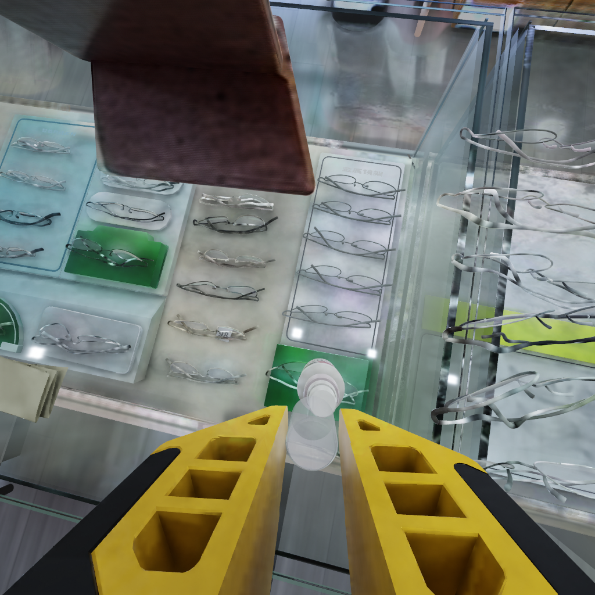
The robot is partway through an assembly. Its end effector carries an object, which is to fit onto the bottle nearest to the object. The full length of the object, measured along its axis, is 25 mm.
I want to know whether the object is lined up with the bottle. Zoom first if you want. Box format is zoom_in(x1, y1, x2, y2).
zoom_in(260, 360, 370, 470)
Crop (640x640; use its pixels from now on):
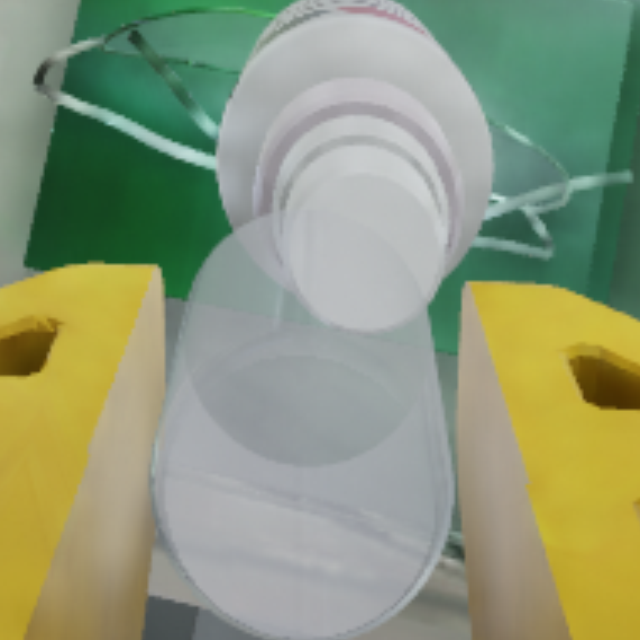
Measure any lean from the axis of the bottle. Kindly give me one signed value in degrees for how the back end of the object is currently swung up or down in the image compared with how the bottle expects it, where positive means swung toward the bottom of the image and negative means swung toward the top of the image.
+4°
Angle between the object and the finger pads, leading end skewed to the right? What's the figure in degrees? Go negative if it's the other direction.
0
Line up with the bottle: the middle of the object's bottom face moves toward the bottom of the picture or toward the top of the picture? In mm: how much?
up, 2 mm
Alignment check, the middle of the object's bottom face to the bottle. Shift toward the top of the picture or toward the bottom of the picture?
up
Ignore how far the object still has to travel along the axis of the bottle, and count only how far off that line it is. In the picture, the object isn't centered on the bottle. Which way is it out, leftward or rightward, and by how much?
Leftward, 4 mm
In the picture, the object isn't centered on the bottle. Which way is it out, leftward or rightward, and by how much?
Leftward, 4 mm
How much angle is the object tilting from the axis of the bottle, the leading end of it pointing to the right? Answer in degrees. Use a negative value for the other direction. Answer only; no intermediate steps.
0
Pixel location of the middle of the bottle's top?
(363, 251)
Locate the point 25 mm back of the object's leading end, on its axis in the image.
(300, 495)
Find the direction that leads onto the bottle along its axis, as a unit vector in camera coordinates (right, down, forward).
[0.06, 0.16, 0.99]
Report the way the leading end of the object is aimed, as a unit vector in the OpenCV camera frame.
[0.06, 0.09, 0.99]
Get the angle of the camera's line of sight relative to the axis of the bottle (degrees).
11°
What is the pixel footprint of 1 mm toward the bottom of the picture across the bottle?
13.7
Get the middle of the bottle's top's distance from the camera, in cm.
13.7 cm
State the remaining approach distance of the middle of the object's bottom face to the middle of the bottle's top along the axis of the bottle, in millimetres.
Can't tell exactly from nearly end-on: about 7 to 22 mm. A side view would settle it.
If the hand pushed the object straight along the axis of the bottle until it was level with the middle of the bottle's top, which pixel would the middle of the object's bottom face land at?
(308, 276)
